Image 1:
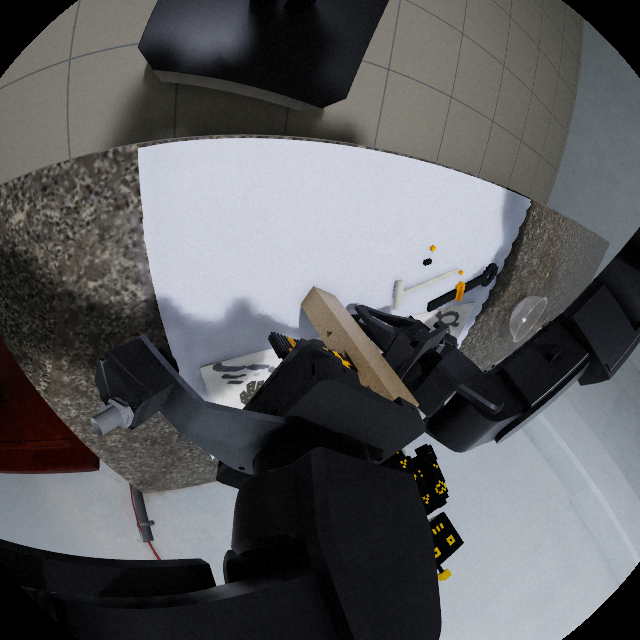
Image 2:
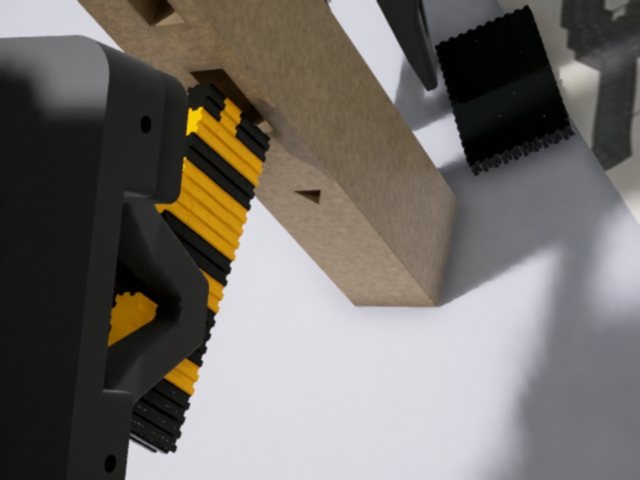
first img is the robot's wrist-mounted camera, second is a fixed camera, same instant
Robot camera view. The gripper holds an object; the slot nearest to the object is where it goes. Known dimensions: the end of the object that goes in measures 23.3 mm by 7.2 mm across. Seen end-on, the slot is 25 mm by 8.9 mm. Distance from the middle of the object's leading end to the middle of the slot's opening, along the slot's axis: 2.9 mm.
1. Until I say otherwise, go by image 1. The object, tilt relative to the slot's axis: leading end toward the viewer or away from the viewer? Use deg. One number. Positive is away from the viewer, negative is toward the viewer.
1
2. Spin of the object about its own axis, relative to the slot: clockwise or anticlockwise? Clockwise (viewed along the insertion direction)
anticlockwise
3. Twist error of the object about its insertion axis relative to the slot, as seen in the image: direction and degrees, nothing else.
counterclockwise 7°
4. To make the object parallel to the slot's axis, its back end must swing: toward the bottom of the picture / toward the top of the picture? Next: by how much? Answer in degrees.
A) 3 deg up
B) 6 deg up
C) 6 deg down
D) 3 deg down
D
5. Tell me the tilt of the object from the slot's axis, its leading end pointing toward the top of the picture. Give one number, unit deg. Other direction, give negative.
-3
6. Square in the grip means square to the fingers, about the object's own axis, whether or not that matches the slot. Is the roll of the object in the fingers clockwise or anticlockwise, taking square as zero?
anticlockwise
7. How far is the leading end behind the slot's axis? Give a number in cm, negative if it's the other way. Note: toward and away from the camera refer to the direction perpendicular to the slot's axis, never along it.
0.00
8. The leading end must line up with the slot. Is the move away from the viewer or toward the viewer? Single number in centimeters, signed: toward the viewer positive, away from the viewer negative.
0.00
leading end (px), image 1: (346, 364)
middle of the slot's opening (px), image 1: (348, 364)
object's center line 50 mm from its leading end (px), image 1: (303, 352)
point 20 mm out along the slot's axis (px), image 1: (333, 360)
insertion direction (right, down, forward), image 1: [0.72, 0.25, 0.65]
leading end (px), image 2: (230, 111)
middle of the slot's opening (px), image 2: (232, 102)
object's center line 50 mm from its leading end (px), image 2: (164, 312)
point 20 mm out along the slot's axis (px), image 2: (210, 177)
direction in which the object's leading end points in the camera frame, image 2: [0.25, -0.88, 0.40]
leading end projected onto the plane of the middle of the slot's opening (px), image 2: (234, 101)
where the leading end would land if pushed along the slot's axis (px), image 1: (348, 364)
